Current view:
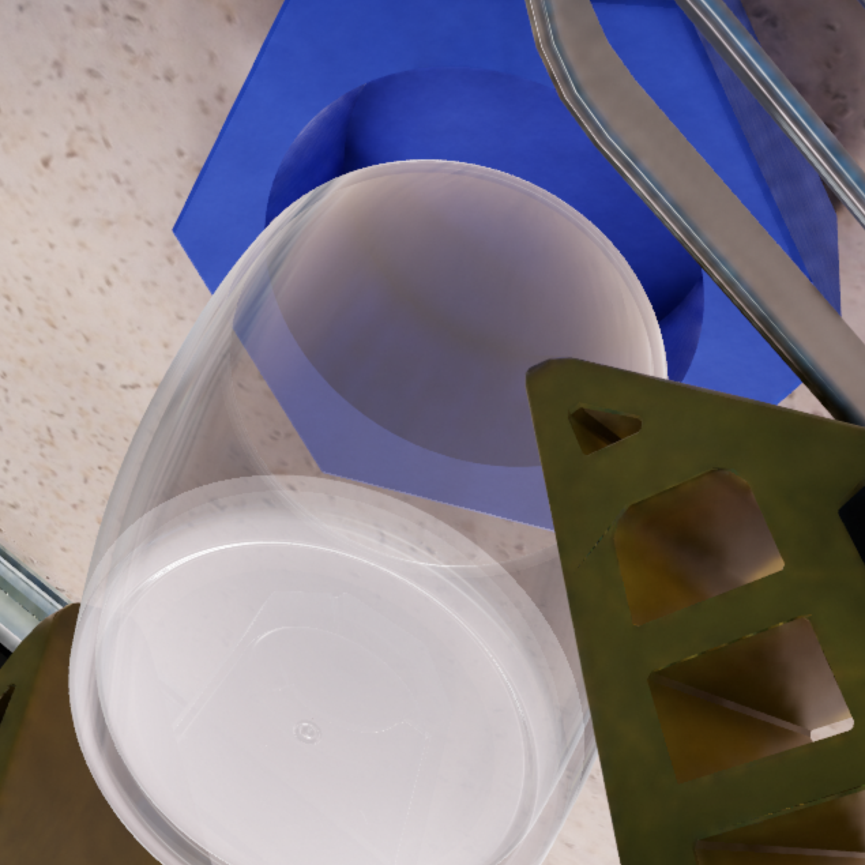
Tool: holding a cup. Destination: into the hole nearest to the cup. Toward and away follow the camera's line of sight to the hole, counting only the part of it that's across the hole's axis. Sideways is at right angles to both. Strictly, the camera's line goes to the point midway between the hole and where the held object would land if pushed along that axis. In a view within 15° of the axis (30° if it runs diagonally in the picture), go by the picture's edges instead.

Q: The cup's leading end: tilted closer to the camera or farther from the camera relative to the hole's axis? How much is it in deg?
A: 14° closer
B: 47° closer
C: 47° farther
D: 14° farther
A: D

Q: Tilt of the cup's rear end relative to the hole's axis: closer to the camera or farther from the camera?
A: closer

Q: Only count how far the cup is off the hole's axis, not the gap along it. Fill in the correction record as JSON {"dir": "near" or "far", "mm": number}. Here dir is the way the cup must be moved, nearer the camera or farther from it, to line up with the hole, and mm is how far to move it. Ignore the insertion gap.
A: {"dir": "near", "mm": 11.2}

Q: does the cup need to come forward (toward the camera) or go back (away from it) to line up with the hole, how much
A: forward, 11.2 mm

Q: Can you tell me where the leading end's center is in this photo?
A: (432, 378)

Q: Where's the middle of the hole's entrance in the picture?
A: (466, 283)

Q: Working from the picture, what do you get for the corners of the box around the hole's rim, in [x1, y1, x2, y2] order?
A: [265, 67, 702, 466]

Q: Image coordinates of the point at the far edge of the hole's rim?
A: (384, 428)

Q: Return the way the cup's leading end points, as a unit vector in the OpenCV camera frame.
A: [0.23, -0.27, 0.94]

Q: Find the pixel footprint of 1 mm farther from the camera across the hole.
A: 4.9

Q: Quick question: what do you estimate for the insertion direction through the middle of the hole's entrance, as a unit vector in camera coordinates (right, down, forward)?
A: [0.38, -0.43, 0.82]

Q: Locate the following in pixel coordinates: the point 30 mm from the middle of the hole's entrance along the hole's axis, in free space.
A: (408, 382)

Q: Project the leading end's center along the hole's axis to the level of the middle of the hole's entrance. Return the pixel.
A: (455, 338)

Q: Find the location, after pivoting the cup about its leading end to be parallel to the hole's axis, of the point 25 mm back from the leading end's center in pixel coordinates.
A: (379, 474)

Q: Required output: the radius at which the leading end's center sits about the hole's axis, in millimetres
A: 11.6
